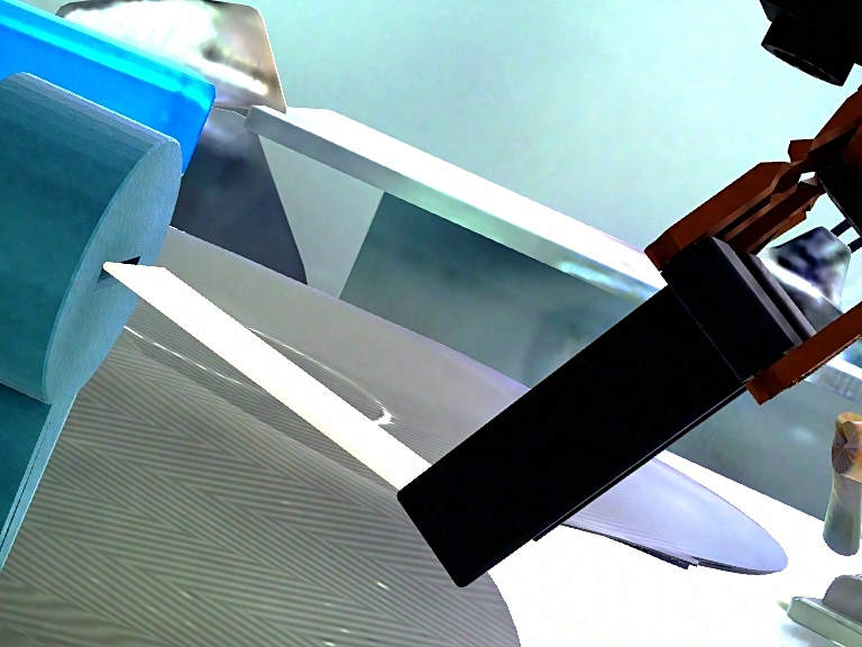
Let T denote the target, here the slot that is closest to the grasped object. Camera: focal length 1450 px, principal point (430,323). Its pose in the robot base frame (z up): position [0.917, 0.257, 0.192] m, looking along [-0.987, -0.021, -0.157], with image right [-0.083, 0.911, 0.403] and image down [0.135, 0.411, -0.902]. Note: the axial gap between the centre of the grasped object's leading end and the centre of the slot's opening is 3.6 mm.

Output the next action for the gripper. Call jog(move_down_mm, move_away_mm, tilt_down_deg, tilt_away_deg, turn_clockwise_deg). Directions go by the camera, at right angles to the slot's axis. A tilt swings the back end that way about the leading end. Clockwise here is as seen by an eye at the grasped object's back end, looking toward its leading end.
jog(2.6, 4.4, -11, 13, -1)
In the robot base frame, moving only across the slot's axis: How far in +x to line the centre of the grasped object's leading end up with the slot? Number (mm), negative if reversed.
-4
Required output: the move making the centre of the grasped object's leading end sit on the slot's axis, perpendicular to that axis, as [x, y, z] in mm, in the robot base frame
[-3.8, 0.0, -3.5]
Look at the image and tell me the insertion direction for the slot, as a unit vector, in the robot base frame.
[0.00, -1.00, 0.00]
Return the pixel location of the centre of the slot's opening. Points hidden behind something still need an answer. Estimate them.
(117,273)
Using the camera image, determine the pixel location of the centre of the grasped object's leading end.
(133,267)
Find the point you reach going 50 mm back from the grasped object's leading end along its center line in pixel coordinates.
(311,399)
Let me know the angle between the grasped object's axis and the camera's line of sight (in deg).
65°
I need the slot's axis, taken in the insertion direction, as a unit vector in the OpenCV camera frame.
[-0.91, -0.41, 0.02]
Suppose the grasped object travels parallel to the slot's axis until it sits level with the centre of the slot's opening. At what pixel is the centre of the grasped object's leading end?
(118,260)
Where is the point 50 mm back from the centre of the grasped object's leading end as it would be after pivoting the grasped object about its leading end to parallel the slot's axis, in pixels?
(343,362)
